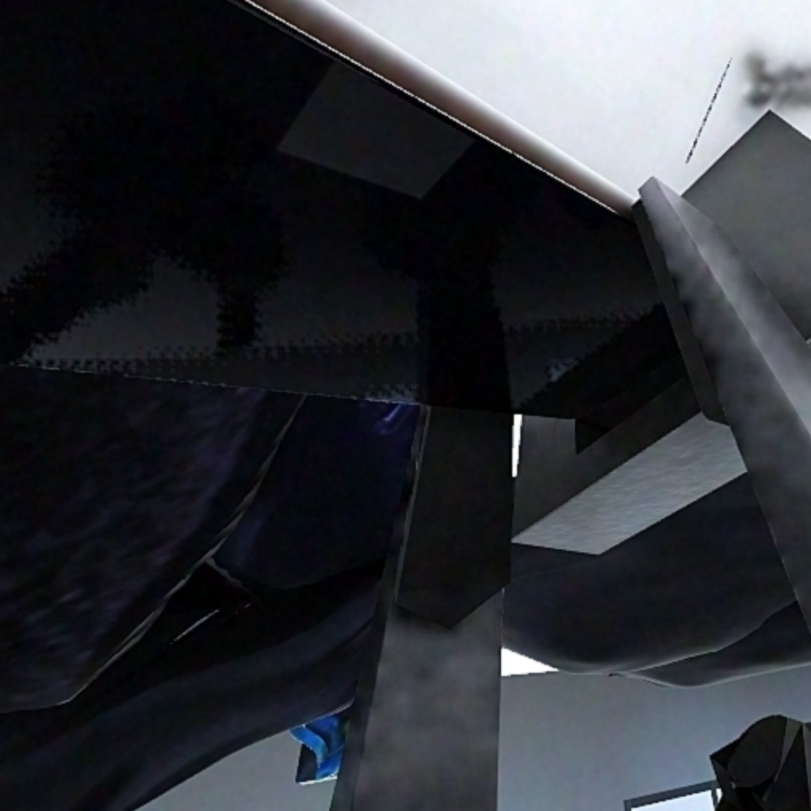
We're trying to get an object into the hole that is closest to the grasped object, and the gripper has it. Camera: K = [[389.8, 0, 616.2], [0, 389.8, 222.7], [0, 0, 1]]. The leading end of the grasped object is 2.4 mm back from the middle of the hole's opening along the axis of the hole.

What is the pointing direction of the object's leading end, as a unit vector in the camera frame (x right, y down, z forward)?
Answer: [0.69, 0.38, 0.61]
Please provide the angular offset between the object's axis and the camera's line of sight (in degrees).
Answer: 41°
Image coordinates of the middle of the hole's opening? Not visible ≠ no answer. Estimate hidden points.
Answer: [650, 378]
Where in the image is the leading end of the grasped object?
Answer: [655, 349]
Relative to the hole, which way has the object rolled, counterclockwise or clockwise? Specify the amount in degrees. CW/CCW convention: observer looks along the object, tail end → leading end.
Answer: clockwise, 2°
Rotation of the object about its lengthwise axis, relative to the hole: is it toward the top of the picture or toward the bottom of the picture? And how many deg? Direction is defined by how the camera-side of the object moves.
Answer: down, 2°
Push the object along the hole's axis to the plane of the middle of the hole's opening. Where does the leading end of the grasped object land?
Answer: [661, 352]
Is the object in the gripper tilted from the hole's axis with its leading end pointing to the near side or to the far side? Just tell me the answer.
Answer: far side
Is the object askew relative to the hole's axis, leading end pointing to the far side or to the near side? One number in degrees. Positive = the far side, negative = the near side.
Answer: 10
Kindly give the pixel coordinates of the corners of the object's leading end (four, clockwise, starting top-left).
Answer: [581, 383], [734, 270], [754, 304], [587, 417]
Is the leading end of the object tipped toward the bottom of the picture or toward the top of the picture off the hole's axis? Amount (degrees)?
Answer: up, 7°
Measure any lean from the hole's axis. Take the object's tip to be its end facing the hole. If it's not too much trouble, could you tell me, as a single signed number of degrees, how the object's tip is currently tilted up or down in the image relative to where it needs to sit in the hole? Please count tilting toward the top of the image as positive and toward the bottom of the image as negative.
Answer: +7°
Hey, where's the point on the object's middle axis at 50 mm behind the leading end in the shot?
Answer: [515, 308]
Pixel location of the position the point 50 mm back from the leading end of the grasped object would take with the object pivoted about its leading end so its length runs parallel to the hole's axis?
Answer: [512, 279]
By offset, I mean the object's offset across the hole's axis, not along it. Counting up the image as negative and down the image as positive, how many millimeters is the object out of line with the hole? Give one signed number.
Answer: -8 mm
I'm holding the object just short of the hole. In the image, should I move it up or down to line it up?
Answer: down
